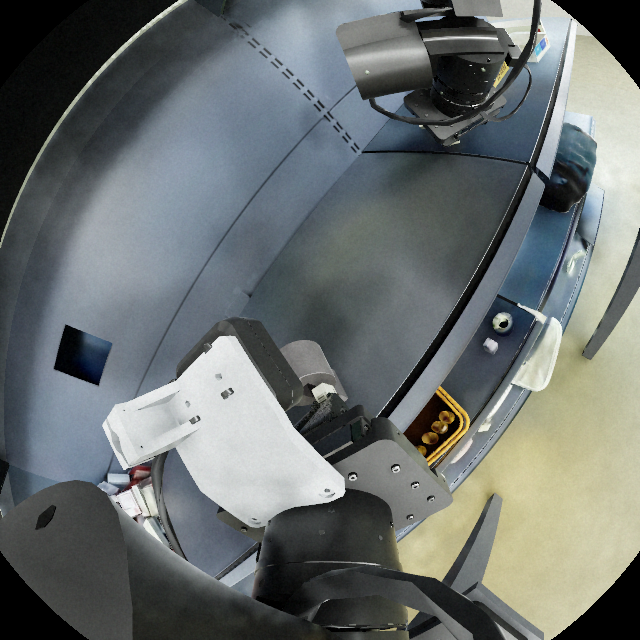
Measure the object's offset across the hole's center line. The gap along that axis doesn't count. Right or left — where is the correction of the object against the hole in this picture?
Left
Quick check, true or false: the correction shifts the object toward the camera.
False
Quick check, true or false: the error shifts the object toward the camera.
True
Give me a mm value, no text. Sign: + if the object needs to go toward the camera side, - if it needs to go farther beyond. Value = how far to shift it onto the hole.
-4.5
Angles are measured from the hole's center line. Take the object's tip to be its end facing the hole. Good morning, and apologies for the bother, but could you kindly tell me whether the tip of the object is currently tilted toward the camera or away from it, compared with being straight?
Toward
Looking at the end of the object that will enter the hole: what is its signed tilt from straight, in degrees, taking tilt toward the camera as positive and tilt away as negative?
9°
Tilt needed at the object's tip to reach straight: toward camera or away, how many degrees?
Away, 9°
